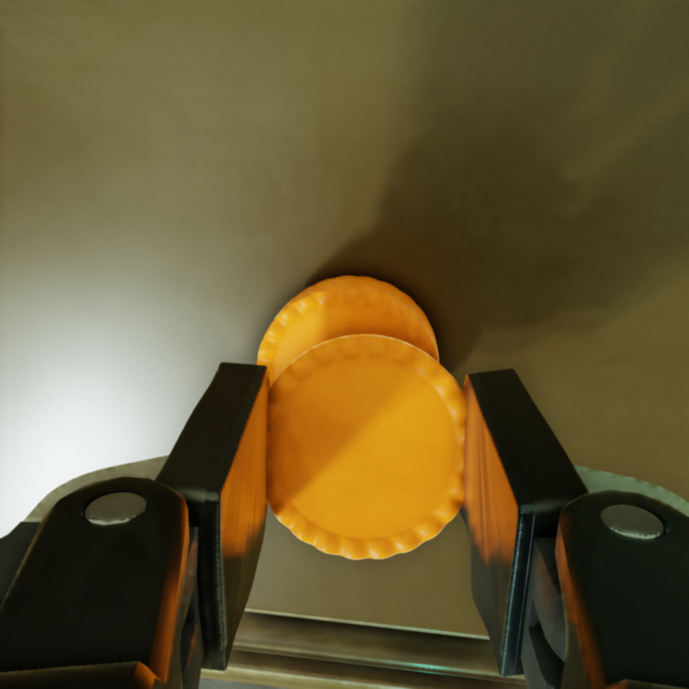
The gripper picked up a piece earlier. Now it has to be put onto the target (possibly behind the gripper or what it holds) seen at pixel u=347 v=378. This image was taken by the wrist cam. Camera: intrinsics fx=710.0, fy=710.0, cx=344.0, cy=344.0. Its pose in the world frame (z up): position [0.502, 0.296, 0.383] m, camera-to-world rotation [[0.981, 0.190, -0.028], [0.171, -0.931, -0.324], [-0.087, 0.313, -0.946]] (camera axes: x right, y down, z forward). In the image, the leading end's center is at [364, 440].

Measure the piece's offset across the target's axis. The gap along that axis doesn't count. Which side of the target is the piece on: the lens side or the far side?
the far side
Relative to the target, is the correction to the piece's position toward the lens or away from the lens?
Toward the lens
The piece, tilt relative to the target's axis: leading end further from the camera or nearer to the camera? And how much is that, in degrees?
15° further
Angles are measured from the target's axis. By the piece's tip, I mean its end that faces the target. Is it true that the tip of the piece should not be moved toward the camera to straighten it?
No
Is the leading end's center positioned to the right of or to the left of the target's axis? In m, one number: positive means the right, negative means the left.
+0.0045
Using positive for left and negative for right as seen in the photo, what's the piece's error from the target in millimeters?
-4.5 mm
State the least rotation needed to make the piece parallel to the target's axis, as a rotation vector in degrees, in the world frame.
[15, -1, 0]
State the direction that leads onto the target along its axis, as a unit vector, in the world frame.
[0.00, 0.00, -1.00]
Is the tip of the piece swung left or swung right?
It's swung left.
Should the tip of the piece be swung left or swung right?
It should be swung right.
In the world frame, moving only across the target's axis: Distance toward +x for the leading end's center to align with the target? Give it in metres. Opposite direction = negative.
-0.0046
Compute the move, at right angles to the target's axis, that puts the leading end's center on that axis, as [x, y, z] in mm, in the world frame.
[-4.6, 2.4, 0.0]
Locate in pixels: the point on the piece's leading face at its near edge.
[383, 335]
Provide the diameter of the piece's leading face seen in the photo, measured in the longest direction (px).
213
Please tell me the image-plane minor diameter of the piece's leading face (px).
209
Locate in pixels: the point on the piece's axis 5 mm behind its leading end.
[364, 447]
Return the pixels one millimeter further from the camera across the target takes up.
5.4
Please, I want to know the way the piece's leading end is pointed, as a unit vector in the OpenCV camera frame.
[0.02, -0.07, 1.00]
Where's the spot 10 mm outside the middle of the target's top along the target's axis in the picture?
[341, 400]
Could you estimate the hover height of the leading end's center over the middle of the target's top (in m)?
0.0175
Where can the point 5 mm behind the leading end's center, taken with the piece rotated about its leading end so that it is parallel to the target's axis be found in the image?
[362, 455]
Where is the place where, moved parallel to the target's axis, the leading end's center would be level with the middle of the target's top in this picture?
[370, 395]
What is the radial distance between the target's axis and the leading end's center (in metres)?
0.0051
